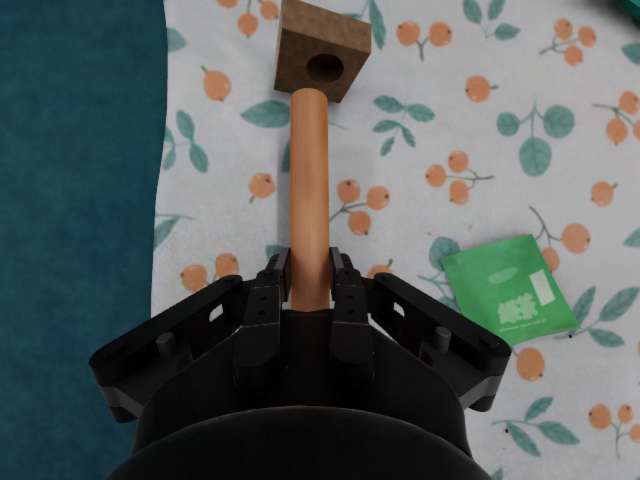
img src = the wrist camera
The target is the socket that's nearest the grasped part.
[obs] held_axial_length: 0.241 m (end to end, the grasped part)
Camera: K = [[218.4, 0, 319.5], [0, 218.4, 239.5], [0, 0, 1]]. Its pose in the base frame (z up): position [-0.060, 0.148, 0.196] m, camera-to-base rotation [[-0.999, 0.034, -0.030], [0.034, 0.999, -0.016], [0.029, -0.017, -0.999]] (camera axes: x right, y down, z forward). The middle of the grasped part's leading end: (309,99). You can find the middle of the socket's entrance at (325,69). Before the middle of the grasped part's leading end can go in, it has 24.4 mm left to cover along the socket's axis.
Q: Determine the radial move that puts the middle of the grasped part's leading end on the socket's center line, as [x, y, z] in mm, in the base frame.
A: [-11.6, 0.4, -2.8]
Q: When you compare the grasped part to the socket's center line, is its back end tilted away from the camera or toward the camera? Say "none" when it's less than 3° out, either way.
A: none
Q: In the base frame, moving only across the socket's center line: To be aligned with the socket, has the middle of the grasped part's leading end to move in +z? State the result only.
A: no
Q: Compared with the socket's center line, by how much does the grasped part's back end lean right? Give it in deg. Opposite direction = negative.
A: 1
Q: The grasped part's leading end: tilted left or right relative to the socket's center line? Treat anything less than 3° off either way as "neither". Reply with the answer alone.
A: neither
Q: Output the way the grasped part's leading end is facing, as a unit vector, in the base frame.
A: [-0.03, -1.00, 0.01]
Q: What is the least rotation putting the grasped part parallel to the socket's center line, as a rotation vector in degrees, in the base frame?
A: [0, 0, -1]
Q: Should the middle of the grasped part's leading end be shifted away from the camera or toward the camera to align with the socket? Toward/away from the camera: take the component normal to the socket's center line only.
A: away
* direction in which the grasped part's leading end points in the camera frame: [-0.01, -1.00, 0.01]
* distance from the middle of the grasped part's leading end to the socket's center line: 11.9 mm
